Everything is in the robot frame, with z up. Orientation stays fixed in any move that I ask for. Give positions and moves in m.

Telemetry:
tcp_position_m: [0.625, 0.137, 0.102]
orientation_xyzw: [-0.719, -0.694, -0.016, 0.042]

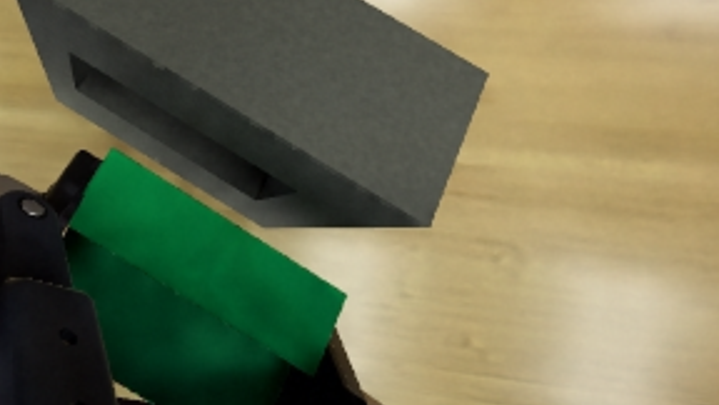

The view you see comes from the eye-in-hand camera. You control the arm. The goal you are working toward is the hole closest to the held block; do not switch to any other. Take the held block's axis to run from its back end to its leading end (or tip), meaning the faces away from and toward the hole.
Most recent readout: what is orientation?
[-0.719, -0.694, -0.016, 0.042]
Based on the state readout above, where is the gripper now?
[0.625, 0.137, 0.102]
